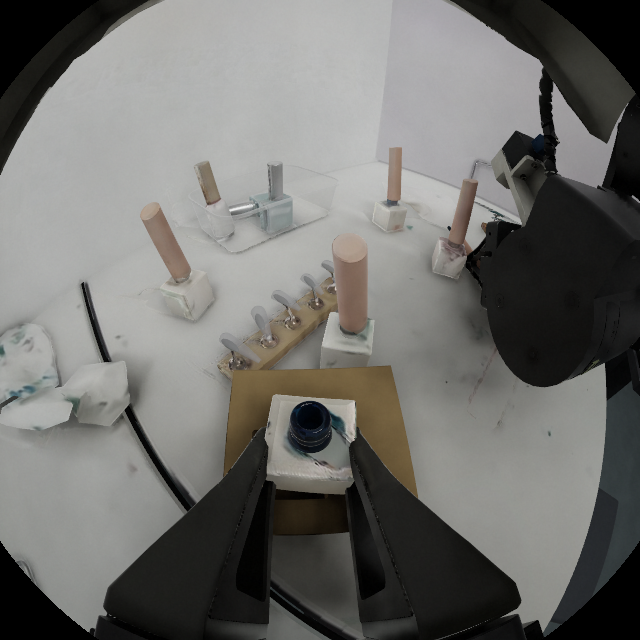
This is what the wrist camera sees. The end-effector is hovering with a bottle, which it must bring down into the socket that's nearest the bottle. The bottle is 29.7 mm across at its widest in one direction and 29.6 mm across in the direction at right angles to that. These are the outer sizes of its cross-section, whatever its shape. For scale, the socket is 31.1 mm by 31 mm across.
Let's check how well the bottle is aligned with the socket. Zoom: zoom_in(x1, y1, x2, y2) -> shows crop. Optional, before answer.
zoom_in(170, 330, 400, 560)
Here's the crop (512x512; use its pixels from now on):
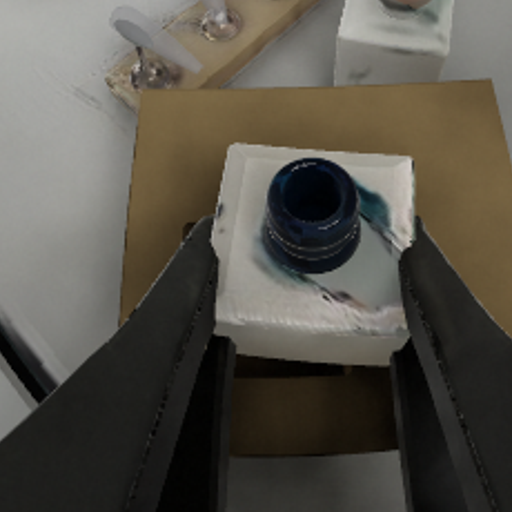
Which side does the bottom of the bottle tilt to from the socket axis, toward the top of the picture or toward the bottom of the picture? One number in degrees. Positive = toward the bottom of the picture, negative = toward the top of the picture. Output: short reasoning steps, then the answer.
Bottom at (314, 286)
30 mm back along its center line: (312, 226)
If it were straight, that would be at (317, 242)
The difference has a component of 15.8 px toward the top of the picture
At about 6.62 px/mm, that's 15.8 / 6.62 = 2.4 mm
Its back end leans asin(2.4 / 30) = 5° that way, so its bottom points toward the bottom of the picture
Answer: 5
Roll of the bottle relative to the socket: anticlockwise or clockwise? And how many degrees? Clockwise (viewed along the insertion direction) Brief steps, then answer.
Across its bottom, its midline runs from (234, 278) to (395, 291)
Matched to the socket, that would run from (234, 288) to (394, 281)
So it's rolled about 8° clockwise
Answer: clockwise, 8°
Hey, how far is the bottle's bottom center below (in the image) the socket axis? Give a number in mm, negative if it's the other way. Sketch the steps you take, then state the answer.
Bottom at (314, 286), socket at (263, 298)
Gap along the axis ≈ 1.6 mm
Pushed straight in, it lands at (314, 288)
Its miss has a component of 11.5 px toward the top of the picture
Scale that way ≈ 5.04 px/mm
Offset = 11.5 / 5.04 = 2.3 mm
Answer: -2.3
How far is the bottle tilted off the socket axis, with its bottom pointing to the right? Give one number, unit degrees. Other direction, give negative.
1
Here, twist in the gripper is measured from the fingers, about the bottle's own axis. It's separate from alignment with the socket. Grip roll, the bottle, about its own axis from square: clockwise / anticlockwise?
clockwise
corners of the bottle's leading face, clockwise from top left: (246, 209), (396, 220), (392, 367), (223, 352)
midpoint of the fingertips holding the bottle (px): (308, 241)
